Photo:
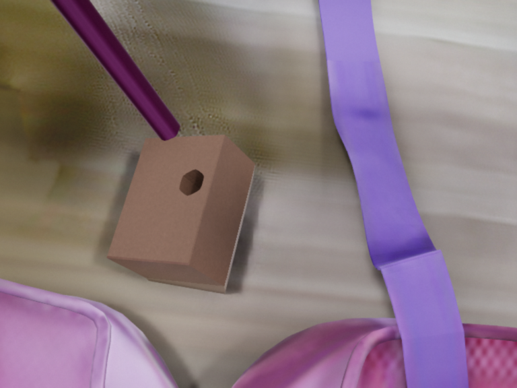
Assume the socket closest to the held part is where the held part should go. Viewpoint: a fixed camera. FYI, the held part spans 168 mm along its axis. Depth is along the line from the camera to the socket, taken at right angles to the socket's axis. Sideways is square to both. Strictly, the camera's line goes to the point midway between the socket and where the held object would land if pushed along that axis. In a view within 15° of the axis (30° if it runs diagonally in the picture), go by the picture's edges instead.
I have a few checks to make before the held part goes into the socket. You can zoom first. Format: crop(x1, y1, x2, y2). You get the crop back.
crop(90, 10, 300, 220)
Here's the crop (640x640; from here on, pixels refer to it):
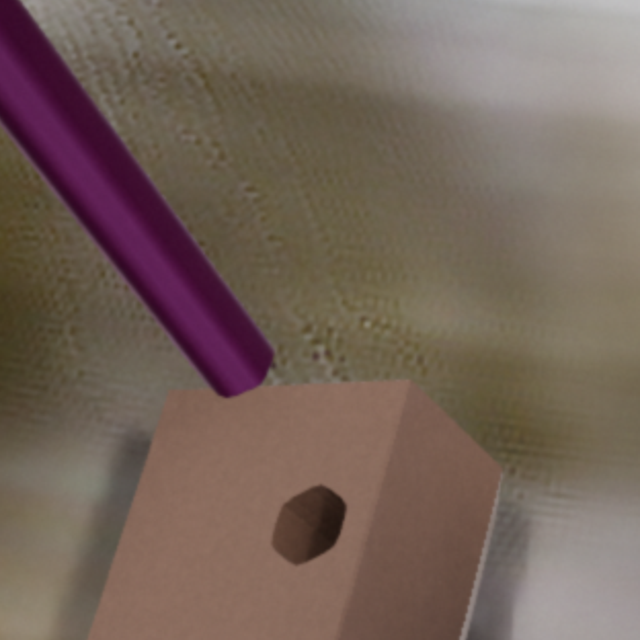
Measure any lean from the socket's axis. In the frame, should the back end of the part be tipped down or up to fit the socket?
down
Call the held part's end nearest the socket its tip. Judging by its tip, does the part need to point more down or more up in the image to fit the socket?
up
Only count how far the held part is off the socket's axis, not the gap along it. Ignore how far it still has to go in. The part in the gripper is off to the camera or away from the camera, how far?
To the camera, 2.0 mm.
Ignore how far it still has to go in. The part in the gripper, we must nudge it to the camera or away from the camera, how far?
Away from the camera, 2.0 mm.
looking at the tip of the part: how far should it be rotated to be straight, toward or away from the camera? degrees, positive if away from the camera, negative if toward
-1.6°
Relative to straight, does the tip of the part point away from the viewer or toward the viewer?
away
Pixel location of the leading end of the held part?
(241, 368)
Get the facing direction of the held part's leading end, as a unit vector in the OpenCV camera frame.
[0.34, 0.52, 0.78]
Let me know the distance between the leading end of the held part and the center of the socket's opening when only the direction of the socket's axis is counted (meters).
0.0248 m
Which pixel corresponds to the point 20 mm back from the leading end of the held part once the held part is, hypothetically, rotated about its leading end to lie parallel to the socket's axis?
(121, 265)
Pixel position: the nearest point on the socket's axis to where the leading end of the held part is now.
(179, 423)
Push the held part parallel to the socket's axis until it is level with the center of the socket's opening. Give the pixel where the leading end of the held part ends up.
(365, 475)
